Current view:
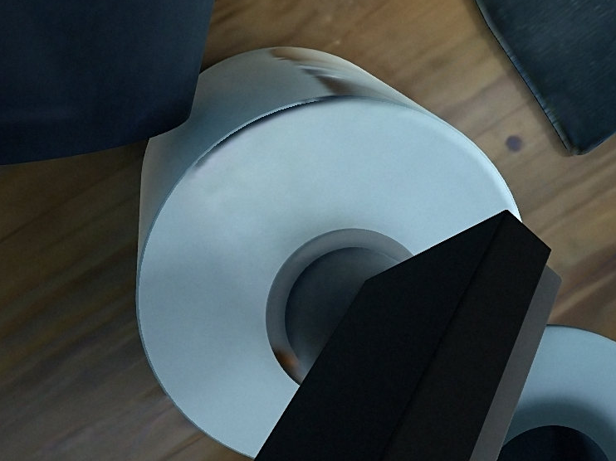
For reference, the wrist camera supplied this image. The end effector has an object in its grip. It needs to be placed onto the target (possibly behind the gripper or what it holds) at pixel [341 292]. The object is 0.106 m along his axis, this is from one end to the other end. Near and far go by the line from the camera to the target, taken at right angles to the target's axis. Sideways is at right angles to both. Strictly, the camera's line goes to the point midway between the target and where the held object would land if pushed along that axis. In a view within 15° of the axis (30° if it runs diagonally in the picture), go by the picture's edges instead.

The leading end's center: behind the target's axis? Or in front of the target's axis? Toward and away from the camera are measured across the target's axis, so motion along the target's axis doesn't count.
in front

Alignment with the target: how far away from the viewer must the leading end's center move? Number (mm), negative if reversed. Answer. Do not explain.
6

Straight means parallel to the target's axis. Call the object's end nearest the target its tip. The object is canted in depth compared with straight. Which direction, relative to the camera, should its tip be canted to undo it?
Toward the camera

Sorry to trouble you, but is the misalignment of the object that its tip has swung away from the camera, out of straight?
Yes

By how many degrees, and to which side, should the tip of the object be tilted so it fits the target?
6° to the right

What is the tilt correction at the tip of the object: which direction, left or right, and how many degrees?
Right, 6°

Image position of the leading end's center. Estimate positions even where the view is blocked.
[349, 312]

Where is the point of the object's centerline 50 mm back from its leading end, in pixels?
[409, 369]

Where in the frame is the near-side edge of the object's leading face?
[312, 237]

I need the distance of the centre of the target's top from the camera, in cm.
23.2 cm

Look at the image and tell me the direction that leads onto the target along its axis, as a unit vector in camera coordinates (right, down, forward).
[-0.21, -0.23, 0.95]

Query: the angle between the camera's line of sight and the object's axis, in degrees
17°

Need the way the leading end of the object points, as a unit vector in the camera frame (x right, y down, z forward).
[-0.23, -0.01, 0.97]

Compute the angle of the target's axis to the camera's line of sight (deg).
25°

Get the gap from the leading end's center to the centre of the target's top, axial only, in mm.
25 mm

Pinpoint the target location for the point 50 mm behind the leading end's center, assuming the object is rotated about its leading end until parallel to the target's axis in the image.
[403, 427]

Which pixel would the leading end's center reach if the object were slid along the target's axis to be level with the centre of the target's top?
[331, 273]
